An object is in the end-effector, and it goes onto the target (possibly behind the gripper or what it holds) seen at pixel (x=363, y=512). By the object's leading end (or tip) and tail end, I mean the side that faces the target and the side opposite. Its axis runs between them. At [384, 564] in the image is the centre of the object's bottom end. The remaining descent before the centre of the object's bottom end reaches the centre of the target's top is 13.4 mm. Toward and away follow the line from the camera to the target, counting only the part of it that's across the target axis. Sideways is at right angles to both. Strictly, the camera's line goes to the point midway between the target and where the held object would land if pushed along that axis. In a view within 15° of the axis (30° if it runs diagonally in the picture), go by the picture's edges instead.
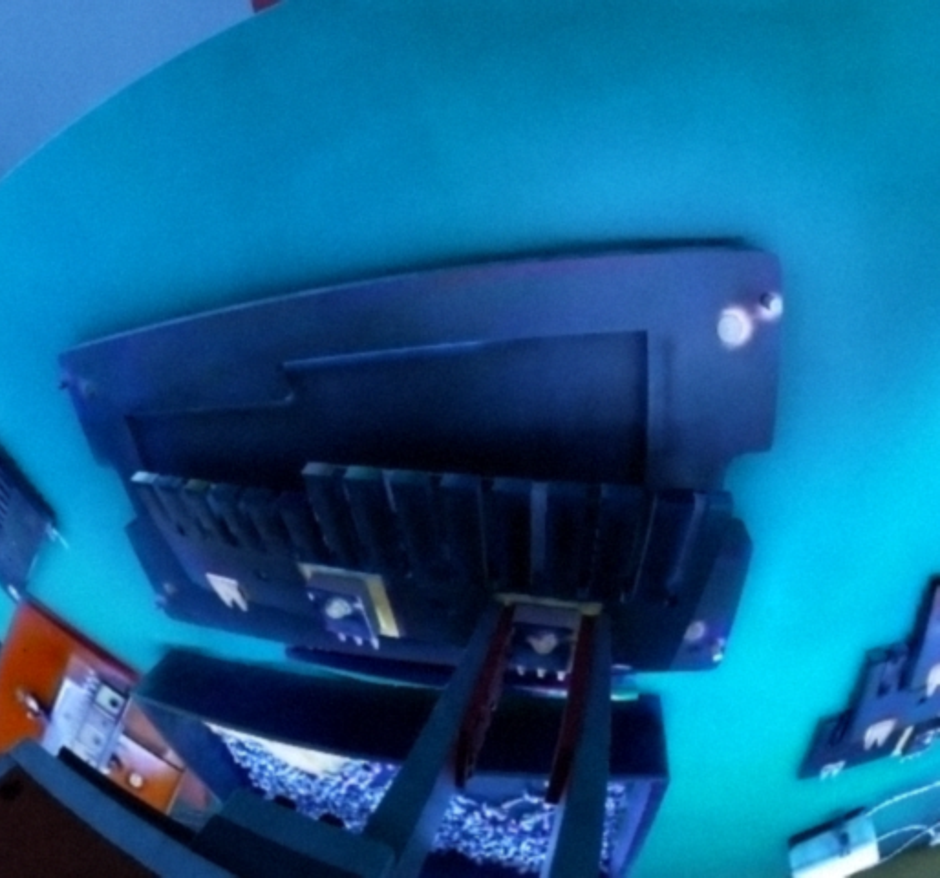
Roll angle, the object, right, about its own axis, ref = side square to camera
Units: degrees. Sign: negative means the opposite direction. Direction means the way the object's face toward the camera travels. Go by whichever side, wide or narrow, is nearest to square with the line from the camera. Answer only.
-26.1
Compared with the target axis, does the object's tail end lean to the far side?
yes
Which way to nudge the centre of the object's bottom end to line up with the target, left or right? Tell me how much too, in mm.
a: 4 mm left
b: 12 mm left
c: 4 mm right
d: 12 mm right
b
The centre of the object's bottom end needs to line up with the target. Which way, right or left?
left
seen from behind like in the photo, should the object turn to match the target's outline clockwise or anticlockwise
anticlockwise
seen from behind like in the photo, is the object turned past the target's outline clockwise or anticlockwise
clockwise
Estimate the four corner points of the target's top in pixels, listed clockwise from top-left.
[54, 353], [782, 249], [718, 670], [168, 619]
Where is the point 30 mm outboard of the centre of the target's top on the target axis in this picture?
[318, 582]
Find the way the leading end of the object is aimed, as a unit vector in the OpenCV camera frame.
[0.38, -0.59, 0.71]
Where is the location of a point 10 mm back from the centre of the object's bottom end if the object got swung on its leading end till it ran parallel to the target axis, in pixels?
[371, 589]
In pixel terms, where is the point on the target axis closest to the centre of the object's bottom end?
[345, 541]
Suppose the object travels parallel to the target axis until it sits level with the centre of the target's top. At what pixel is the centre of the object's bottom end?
[399, 534]
